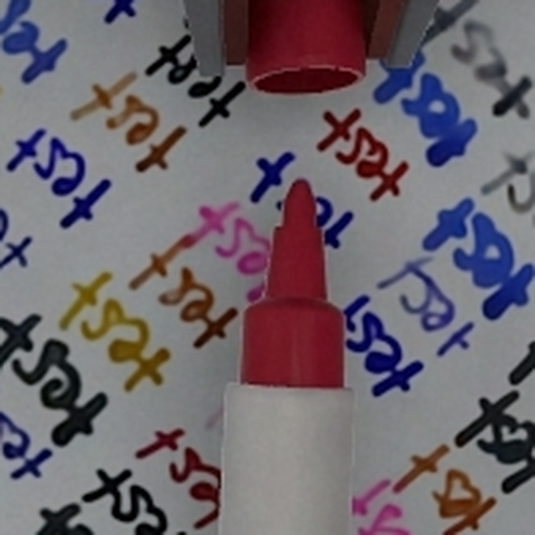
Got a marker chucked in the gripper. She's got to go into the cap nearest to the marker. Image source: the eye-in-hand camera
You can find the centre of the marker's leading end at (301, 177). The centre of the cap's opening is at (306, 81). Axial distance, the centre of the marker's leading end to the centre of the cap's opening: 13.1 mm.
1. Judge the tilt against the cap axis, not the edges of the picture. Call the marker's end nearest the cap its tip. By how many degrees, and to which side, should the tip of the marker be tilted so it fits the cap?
7° to the left

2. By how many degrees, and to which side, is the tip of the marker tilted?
7° to the right
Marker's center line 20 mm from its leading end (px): (293, 332)
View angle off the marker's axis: 77°
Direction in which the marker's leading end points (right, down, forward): [0.05, -0.99, 0.16]
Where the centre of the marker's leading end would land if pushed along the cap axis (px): (293, 79)
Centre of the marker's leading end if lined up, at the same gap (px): (313, 178)
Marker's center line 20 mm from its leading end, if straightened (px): (312, 331)
